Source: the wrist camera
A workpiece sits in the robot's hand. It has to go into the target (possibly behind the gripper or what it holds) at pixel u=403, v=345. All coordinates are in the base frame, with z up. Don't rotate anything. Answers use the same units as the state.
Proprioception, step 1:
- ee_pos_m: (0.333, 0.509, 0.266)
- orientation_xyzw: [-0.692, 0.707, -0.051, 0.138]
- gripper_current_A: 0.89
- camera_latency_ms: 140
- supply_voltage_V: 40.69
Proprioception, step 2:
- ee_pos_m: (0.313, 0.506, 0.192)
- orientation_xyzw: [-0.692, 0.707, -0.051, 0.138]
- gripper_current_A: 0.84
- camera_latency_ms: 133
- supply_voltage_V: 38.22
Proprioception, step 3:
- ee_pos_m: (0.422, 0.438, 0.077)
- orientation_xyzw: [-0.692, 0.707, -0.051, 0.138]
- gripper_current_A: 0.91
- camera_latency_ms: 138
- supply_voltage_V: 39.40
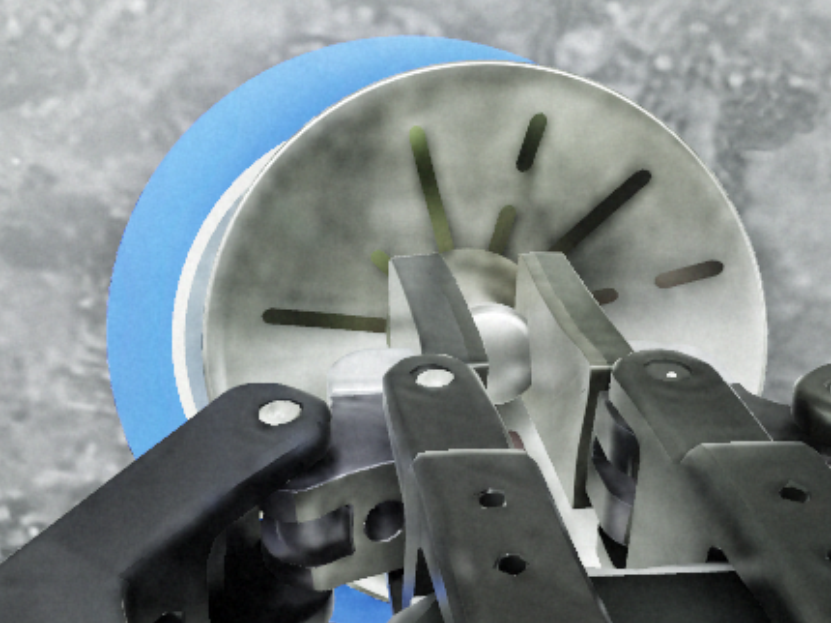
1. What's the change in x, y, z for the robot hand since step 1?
(0.089, -0.071, -0.189)
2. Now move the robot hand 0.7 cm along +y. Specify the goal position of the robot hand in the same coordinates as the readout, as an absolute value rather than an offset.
(0.422, 0.445, 0.077)
